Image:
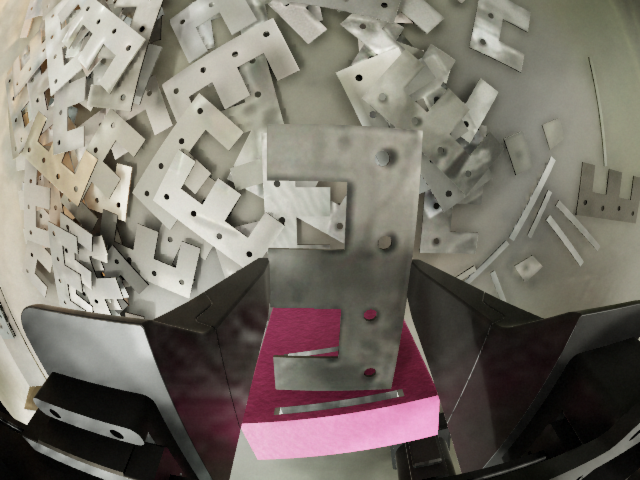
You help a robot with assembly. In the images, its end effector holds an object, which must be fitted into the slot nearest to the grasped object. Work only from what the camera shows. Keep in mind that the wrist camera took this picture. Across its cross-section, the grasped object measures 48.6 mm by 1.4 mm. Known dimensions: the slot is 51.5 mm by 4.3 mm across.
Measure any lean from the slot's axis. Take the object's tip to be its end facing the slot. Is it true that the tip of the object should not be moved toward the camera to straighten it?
No

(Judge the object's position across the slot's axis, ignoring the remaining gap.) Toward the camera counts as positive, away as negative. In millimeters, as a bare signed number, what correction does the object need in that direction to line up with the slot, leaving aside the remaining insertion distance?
1.6

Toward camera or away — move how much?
1.6 mm toward the camera.

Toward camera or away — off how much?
1.6 mm away from the camera.

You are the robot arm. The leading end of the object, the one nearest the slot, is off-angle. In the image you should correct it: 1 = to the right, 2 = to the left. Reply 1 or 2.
1

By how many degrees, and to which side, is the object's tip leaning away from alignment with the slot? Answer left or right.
12 degrees, left

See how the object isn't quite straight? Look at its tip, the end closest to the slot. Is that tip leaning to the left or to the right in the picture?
Left
